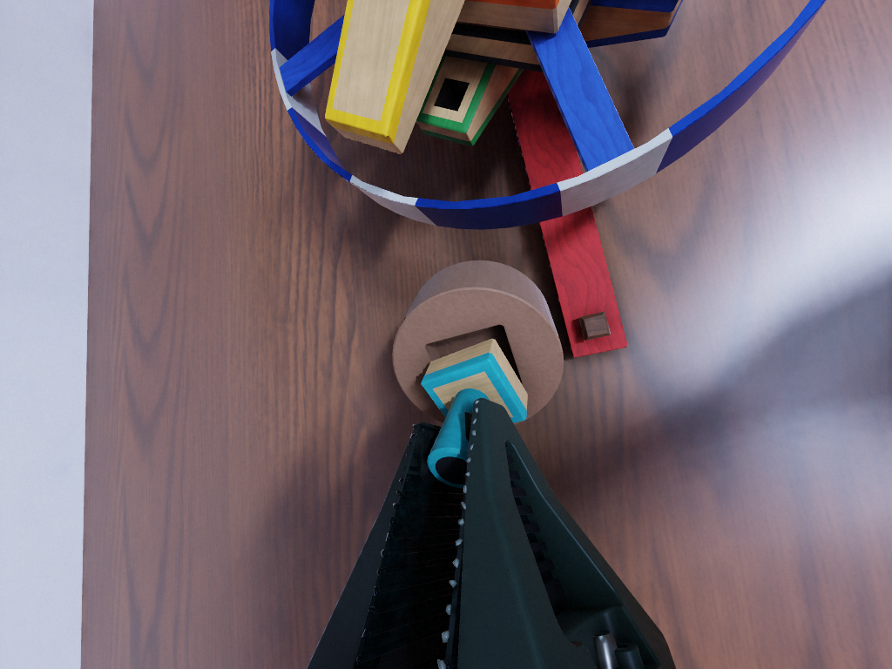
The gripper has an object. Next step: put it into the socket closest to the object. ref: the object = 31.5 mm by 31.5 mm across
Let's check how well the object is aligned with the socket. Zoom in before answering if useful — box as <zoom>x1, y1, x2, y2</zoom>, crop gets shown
<zoom>390, 260, 610, 480</zoom>
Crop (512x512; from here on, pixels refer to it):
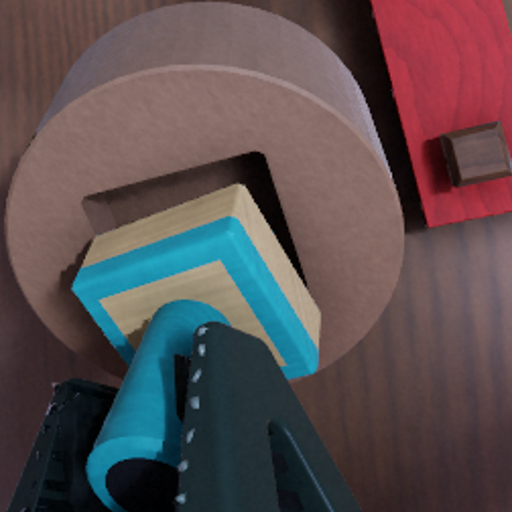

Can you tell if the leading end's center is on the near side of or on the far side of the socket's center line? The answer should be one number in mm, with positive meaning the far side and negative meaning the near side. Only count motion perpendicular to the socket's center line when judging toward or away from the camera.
+0.9

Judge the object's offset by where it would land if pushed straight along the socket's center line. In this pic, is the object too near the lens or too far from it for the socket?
Too far

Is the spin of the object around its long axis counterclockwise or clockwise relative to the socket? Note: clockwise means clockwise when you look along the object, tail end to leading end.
Counterclockwise

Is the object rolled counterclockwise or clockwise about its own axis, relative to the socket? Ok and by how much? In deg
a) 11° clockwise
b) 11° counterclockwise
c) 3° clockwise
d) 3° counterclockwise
b

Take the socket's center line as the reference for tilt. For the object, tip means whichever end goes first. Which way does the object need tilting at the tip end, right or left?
Left

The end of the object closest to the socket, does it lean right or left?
It leans right.

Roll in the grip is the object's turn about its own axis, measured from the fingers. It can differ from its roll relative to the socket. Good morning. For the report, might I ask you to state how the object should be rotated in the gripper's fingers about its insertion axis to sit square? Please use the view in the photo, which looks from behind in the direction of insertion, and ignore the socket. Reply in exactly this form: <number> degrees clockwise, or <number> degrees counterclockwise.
6 degrees counterclockwise

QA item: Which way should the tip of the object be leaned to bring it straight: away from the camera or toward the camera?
The tip should be leaned 4° away from the camera.

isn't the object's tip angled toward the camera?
yes

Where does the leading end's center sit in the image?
(206,273)

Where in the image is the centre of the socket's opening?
(198,252)

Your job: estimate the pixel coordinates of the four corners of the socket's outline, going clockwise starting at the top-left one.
(78,197), (262,148), (313,304), (143,340)

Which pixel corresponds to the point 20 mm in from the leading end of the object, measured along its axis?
(187,349)

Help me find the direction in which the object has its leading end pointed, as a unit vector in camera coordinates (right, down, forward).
[0.24, -0.52, 0.82]

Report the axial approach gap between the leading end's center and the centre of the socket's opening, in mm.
5.4

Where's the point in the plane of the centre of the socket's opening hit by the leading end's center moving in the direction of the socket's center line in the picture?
(207,256)

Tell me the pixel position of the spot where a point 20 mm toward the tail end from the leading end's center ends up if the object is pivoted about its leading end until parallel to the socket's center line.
(201,345)
